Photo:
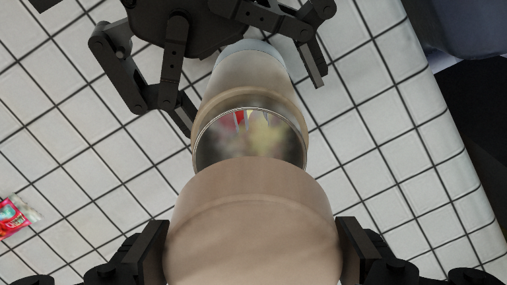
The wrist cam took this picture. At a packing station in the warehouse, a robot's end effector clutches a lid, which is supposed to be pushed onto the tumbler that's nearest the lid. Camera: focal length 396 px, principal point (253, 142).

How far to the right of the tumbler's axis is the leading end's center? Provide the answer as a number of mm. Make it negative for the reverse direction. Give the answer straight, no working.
1
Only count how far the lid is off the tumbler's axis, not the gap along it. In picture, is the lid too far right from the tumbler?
Yes
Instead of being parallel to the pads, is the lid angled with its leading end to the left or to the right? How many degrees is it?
0 deg
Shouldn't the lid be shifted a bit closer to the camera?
Yes
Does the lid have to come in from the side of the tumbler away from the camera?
Yes
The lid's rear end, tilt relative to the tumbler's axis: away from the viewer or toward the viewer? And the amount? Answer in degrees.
away, 6 deg
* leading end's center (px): (252, 222)
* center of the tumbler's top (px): (249, 161)
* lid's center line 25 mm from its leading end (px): (252, 270)
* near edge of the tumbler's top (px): (249, 105)
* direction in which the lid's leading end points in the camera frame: [0.00, -0.50, 0.87]
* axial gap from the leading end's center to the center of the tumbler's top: 40 mm
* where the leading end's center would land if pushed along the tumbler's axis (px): (252, 174)
